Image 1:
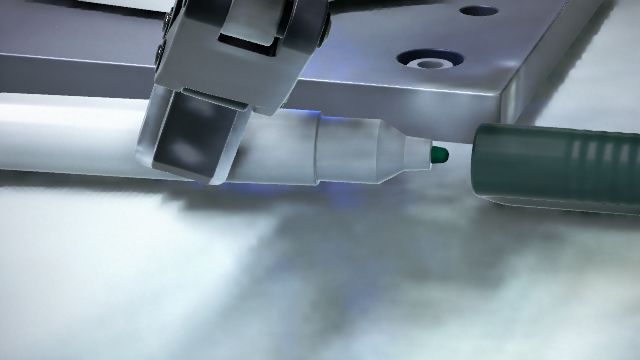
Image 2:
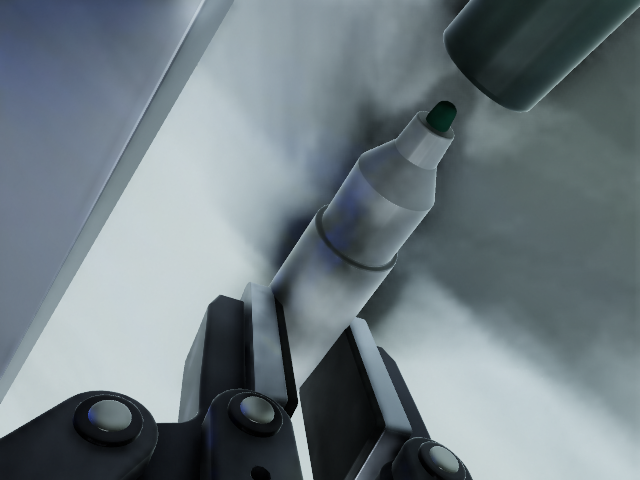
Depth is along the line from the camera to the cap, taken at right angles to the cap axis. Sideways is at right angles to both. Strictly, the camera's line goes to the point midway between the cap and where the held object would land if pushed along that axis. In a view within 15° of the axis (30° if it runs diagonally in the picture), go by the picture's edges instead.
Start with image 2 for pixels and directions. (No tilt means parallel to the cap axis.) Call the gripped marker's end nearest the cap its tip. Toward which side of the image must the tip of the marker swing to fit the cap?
Right
